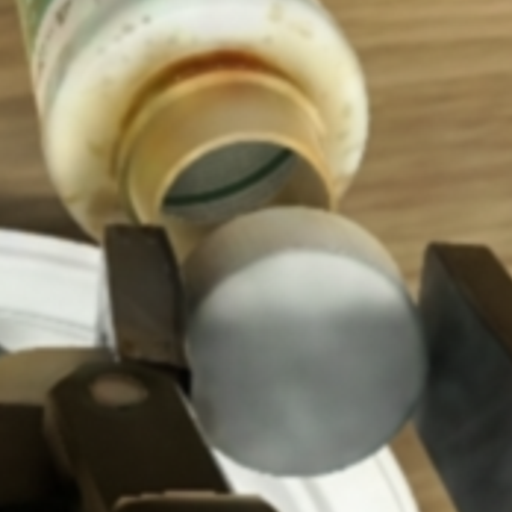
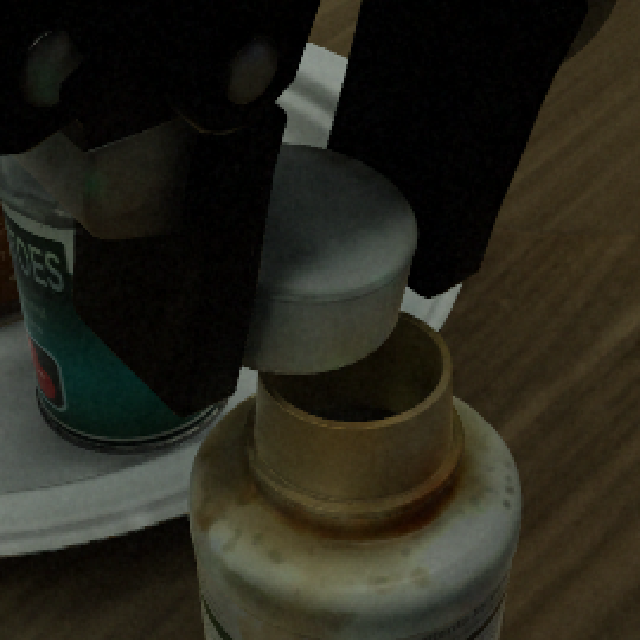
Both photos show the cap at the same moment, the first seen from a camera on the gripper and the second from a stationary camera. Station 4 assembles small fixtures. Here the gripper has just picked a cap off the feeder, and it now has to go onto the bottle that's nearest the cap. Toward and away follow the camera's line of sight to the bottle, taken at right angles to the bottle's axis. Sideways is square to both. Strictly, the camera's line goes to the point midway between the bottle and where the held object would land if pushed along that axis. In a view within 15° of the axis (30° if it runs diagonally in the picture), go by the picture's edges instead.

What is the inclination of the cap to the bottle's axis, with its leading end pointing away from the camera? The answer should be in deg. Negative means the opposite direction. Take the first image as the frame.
10
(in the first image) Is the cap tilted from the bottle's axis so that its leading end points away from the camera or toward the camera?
Away
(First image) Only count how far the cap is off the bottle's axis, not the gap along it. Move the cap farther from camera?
No
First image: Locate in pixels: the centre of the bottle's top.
(244, 218)
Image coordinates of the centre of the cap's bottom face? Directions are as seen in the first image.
(284, 320)
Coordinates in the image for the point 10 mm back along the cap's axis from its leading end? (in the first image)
(301, 362)
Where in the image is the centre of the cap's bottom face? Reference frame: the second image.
(278, 291)
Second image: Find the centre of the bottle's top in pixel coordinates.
(353, 361)
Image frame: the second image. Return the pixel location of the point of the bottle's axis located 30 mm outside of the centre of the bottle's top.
(361, 132)
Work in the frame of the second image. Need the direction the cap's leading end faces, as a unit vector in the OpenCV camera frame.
[-0.05, 0.64, 0.77]
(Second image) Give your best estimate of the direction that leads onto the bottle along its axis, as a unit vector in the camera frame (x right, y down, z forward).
[0.11, 0.70, 0.70]
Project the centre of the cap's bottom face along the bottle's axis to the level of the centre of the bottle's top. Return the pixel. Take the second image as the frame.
(279, 341)
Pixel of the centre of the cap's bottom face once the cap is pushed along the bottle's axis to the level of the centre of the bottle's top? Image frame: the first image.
(269, 282)
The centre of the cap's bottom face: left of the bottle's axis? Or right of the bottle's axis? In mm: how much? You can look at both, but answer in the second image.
Left, 8.7 mm
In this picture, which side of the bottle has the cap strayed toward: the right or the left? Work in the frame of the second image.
It has strayed toward the left.
